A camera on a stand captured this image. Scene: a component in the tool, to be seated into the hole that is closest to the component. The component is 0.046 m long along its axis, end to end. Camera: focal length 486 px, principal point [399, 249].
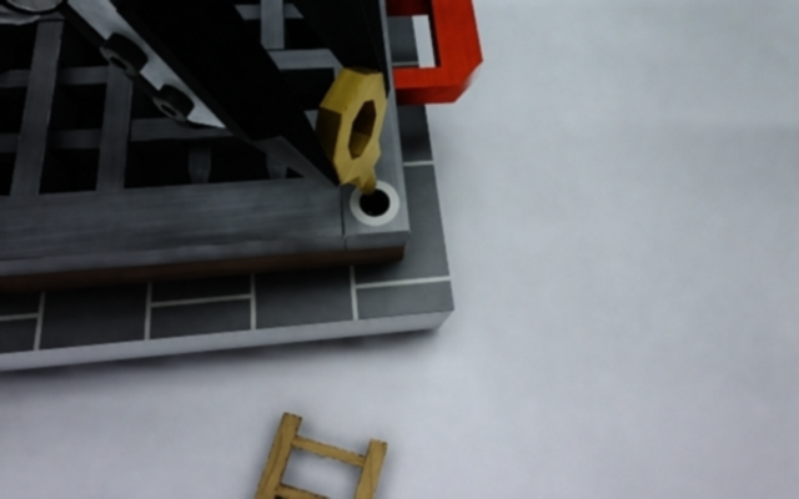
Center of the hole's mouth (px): [374, 202]
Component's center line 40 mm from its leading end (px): [346, 106]
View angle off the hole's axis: 24°
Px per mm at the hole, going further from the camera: 3.0
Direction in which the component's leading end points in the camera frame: [0.06, 0.36, 0.93]
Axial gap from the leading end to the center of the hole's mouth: 1.6 mm
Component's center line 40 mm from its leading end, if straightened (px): [367, 113]
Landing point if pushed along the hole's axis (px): [368, 192]
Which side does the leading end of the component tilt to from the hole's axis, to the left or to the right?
Right
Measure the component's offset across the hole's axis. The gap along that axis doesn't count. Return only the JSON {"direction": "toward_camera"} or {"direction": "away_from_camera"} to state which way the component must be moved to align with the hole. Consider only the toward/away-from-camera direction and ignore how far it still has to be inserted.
{"direction": "toward_camera"}
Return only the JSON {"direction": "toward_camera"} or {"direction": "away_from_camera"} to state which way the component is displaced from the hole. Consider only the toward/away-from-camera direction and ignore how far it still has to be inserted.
{"direction": "away_from_camera"}
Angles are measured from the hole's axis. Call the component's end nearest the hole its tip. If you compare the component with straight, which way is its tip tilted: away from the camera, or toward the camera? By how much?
Toward the camera, 3 degrees
